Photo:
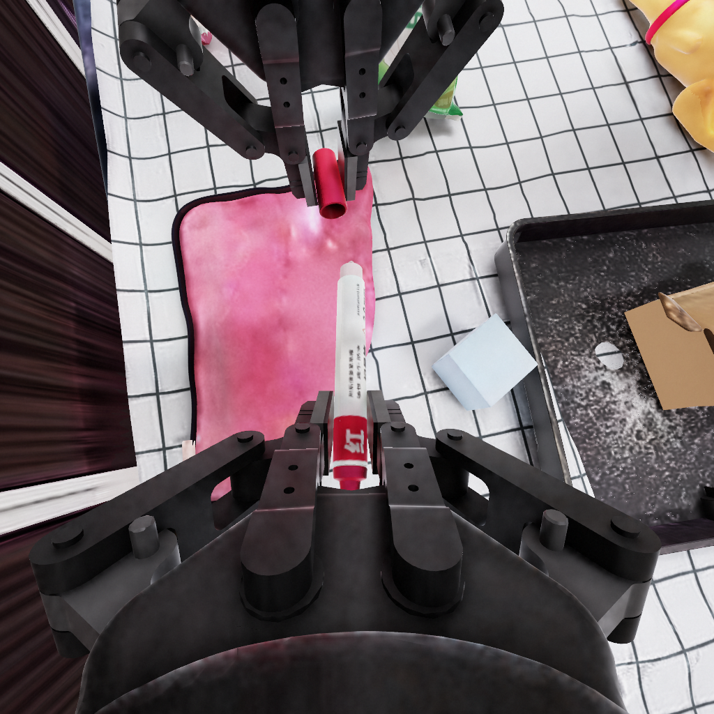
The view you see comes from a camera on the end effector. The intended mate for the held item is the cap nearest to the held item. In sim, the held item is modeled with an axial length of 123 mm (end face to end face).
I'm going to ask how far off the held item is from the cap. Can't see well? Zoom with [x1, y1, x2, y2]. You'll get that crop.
[230, 180, 420, 370]
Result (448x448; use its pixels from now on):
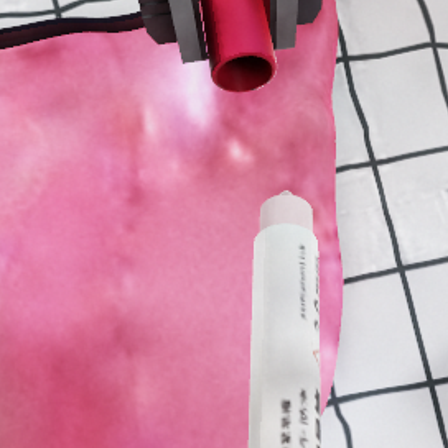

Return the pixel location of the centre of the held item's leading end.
(286, 192)

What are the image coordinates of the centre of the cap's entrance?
(244, 74)

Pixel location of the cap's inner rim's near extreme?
(240, 56)

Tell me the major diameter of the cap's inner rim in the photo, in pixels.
57 px

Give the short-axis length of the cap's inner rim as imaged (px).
34 px

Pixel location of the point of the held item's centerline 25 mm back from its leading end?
(285, 277)

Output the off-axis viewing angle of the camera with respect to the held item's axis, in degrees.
48 degrees

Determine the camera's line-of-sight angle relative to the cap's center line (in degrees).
56 degrees

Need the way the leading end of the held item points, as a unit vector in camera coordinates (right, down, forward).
[0.00, -0.90, 0.43]

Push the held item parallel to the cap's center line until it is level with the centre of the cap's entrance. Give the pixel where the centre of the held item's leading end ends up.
(265, 82)

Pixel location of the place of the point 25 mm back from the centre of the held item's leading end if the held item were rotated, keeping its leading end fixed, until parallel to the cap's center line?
(304, 289)

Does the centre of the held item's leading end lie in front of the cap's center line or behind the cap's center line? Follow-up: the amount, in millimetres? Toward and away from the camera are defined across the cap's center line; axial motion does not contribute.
behind, 5.3 mm

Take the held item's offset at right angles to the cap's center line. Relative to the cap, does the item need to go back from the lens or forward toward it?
Forward toward the lens, 5.3 mm.

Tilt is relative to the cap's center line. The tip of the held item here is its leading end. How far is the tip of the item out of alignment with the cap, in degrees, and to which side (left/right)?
9 degrees, right

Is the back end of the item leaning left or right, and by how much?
Left, 9°

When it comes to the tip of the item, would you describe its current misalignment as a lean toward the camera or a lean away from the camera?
Away

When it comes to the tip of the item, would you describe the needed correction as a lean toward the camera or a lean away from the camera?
Toward

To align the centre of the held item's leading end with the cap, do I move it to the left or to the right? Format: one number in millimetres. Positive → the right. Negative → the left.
-4.7

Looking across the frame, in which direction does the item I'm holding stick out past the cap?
To the right.
